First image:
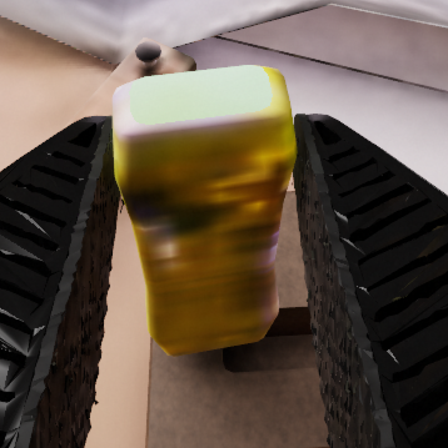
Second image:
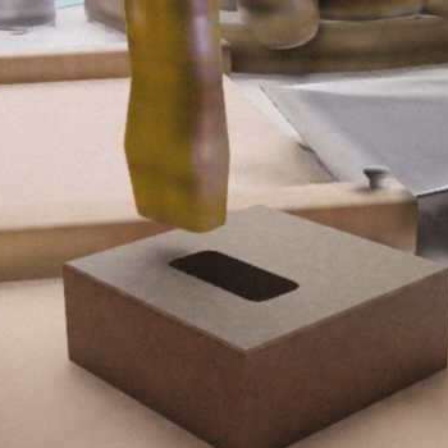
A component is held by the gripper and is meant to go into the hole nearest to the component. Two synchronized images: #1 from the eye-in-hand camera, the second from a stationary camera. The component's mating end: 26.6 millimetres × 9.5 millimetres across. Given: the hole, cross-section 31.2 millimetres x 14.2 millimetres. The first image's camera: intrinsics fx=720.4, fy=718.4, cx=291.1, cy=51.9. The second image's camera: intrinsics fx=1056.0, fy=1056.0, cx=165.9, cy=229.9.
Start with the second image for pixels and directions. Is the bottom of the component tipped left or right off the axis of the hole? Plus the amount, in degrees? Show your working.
Bottom at x=180, y=222
30 mm back along its center line: x=170, y=96
If it were straight, that would be at x=177, y=94
The difference has a component of 7.1 px left
At about 4.54 px/mm, that's 7.1 / 4.54 = 1.6 mm
Its tail end leans asin(1.6 / 30) = 3° that way, so its bottom points right
=> 3° right
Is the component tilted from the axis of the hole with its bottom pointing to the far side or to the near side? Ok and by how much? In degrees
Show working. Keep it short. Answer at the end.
If it were straight, the component would be seen about 71° from end-on
It's seen about 68° from end-on
Its tail end leans 71 - 68 = 3° to the near side, so its bottom points to the far side
=> 3° to the far side
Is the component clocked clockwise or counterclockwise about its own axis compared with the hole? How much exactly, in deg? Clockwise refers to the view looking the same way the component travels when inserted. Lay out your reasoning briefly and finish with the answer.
Across its bottom, its midline runs from x=167, y=228 to x=193, y=216
Matched to the hole, that would run from x=166, y=227 to x=195, y=216
So it's rolled about 7° counterclockwise
=> 7° counterclockwise
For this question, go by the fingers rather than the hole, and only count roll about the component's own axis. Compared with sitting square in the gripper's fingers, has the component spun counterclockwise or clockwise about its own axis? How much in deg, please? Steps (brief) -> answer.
Across its bottom, its midline runs from x=167, y=228 to x=193, y=216
Square in the fingers, that would run from x=166, y=227 to x=195, y=216
So it's rolled about 7° counterclockwise
=> 7° counterclockwise
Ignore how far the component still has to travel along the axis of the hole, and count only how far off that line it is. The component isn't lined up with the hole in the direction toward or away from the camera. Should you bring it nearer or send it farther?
Nearer
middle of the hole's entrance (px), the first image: x=289, y=337
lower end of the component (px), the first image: x=214, y=330
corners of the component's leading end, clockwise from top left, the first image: x=161, y=319, x=260, y=302, x=266, y=341, x=165, y=359
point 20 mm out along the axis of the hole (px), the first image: x=294, y=304
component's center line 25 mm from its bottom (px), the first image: x=212, y=294
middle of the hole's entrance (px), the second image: x=231, y=274
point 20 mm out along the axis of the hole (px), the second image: x=231, y=187
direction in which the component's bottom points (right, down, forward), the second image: [0.08, 0.92, 0.38]
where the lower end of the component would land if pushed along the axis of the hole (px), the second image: x=181, y=254
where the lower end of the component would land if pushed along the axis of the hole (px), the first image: x=214, y=342
